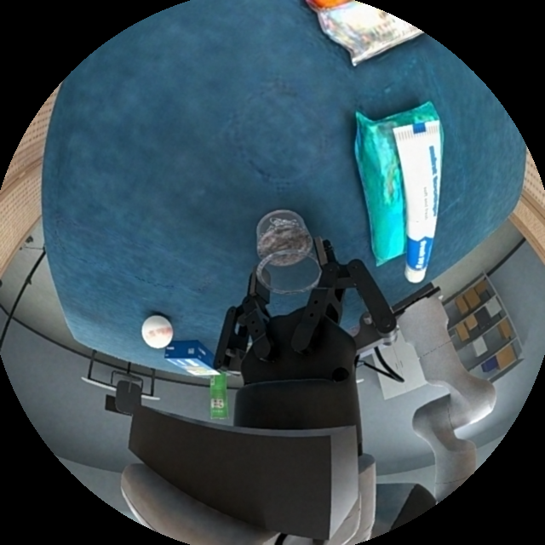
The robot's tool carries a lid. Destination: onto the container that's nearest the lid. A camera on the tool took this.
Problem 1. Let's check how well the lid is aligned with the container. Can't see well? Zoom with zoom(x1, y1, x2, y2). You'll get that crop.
zoom(240, 210, 350, 320)
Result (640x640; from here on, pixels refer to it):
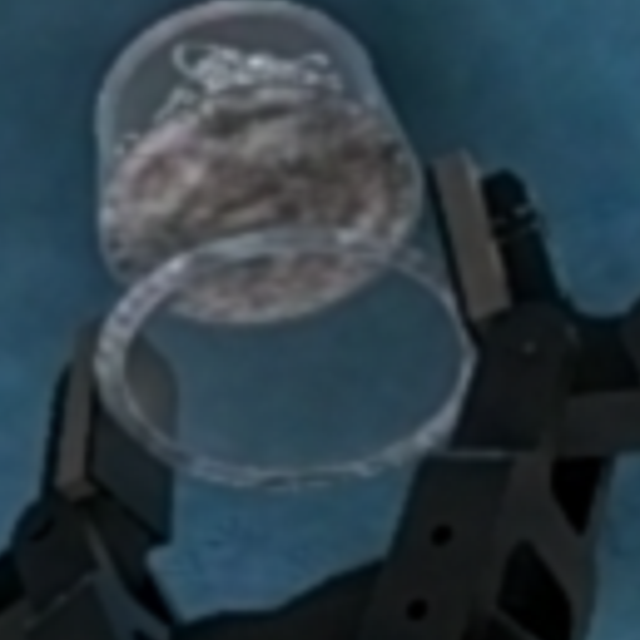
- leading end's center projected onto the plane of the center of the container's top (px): [260, 203]
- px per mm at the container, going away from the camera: 4.1
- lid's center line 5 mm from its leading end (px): [294, 371]
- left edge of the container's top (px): [102, 252]
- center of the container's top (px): [261, 215]
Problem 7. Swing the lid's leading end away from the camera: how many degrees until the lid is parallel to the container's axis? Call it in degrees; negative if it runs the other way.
-1.6
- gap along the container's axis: 34 mm
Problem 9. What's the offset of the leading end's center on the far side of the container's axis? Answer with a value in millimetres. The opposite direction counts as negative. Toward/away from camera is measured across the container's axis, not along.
-3
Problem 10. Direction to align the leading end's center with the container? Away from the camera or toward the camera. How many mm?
away, 3 mm
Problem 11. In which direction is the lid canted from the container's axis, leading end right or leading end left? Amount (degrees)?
right, 6.1 degrees
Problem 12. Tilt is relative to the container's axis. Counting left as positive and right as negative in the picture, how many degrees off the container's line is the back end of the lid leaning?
6.1°
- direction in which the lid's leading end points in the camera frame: [0.00, -0.76, 0.65]
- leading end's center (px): [292, 346]
